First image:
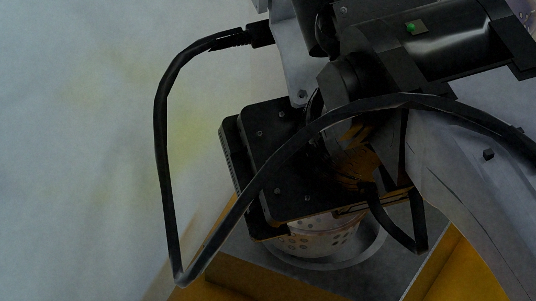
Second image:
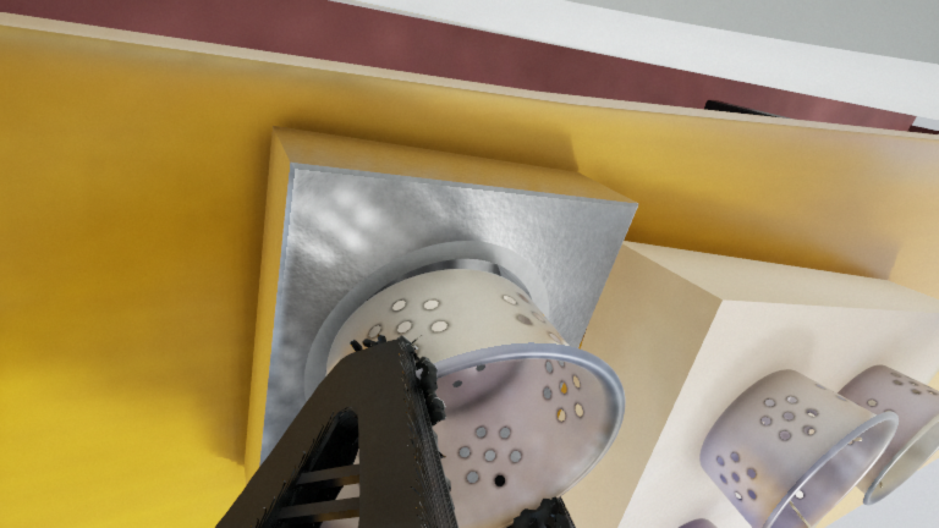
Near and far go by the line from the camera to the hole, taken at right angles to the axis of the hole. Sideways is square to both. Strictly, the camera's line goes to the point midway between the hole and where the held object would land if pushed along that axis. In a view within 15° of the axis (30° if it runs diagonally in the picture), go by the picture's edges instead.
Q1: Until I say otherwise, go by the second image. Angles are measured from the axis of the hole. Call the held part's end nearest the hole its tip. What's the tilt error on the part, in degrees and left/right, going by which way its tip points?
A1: 10.1° right
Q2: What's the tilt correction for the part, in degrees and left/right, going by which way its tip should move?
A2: 10.1° left
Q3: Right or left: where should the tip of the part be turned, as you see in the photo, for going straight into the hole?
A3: left
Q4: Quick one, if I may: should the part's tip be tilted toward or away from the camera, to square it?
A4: Away
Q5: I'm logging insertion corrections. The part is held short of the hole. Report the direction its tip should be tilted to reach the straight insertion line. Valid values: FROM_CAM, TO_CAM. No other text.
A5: FROM_CAM
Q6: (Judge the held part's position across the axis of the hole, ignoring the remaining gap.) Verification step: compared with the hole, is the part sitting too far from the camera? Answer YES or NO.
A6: NO
